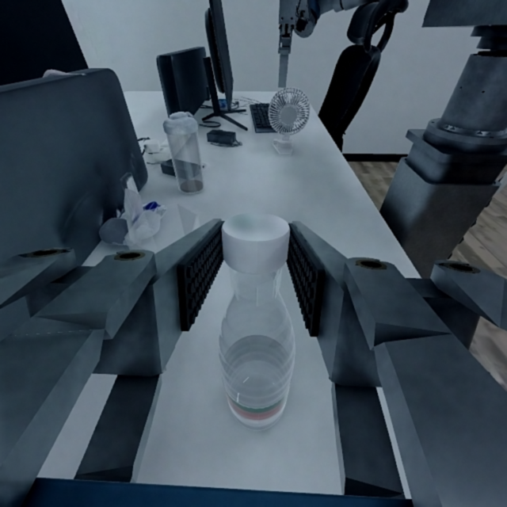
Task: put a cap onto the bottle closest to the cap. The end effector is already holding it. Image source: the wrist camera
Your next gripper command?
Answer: Tilt the cap's rear end 11° towards the camera, pivoting on its leading end. Shift the cap 3.0 mm towards the camera. Then slide it straight on.
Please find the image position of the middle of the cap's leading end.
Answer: [255, 257]
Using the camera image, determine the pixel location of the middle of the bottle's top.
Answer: [255, 267]
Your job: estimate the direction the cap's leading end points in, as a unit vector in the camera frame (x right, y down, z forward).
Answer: [-0.02, 0.86, 0.52]
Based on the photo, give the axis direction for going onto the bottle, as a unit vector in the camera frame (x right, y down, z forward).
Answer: [0.00, 0.74, 0.67]
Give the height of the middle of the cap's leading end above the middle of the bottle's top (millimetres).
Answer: 4.4 mm
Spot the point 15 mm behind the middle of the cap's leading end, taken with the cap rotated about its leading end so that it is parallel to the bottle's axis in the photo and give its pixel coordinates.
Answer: [255, 234]
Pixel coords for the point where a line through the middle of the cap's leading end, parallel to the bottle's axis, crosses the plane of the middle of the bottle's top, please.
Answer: [255, 263]
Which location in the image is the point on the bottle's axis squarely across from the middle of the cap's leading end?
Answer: [255, 261]
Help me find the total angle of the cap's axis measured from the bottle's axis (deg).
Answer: 11°
